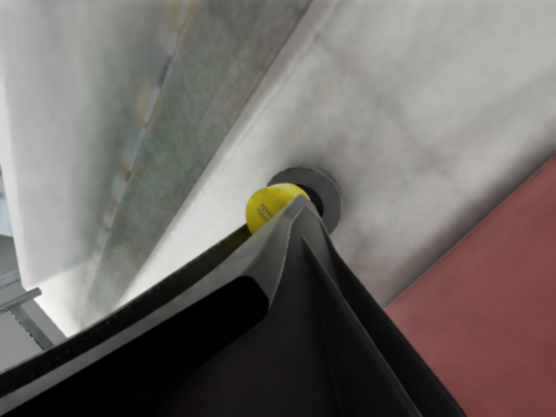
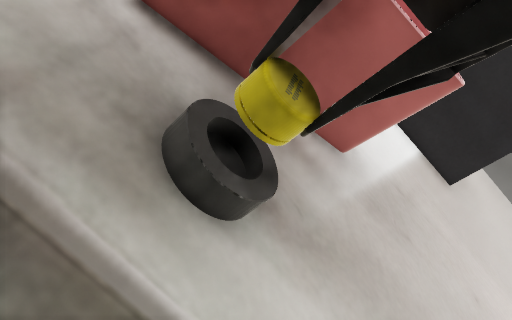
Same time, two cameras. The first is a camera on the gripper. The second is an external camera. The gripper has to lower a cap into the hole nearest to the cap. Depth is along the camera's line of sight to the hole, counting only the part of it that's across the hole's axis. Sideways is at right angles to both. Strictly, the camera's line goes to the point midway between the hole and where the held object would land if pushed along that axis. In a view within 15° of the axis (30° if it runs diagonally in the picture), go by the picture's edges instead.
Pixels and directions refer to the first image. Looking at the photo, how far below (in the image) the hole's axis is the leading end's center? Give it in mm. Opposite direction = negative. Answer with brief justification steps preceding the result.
Leading end at [286, 210], hole at [298, 208]
Gap along the axis ≈ 24.5 mm
Pushed straight in, it lands at [298, 198]
Its miss has a component of 9.5 px toward the top of the picture
Scale that way ≈ 1.35 px/mm
Offset = 9.5 / 1.35 = 7.0 mm
=> -7.0
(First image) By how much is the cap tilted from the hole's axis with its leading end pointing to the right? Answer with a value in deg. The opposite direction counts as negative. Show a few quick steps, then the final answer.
Leading end at [286, 210]
10 mm back along its center line: [278, 214]
If it were straight, that would be at [280, 216]
The difference has a component of 1.3 px to the left
At about 1.79 px/mm, that's 1.3 / 1.79 = 0.7 mm
Its back end leans asin(0.7 / 10) = 4° that way, so its leading end points to the right
=> 4
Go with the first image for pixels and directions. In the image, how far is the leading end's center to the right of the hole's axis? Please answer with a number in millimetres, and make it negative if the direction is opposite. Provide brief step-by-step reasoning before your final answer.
Leading end at [286, 210], hole at [298, 208]
Gap along the axis ≈ 24.5 mm
Pushed straight in, it lands at [298, 198]
Its miss has a component of 0.8 px to the left
Scale that way ≈ 1.39 px/mm
Offset = 0.8 / 1.39 = 0.6 mm
=> -0.6
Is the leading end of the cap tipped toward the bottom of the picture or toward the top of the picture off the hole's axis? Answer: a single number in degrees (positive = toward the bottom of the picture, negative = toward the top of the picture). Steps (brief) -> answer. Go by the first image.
Leading end at [286, 210]
10 mm back along its center line: [278, 214]
If it were straight, that would be at [280, 216]
The difference has a component of 1.7 px toward the top of the picture
At about 1.75 px/mm, that's 1.7 / 1.75 = 1.0 mm
Its back end leans asin(1.0 / 10) = 6° that way, so its leading end points toward the bottom of the picture
=> 6
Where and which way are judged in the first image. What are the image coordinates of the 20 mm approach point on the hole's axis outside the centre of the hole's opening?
[289, 218]
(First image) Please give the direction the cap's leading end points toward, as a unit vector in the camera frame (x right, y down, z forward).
[0.44, -0.22, 0.87]
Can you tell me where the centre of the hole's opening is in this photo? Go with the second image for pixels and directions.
[236, 147]
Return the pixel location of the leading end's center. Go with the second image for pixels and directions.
[263, 114]
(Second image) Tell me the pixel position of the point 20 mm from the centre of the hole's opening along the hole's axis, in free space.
[266, 122]
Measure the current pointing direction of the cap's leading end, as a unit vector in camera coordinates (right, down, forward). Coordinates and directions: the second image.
[-0.64, 0.48, 0.60]
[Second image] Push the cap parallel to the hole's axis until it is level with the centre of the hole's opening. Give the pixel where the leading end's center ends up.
[225, 145]
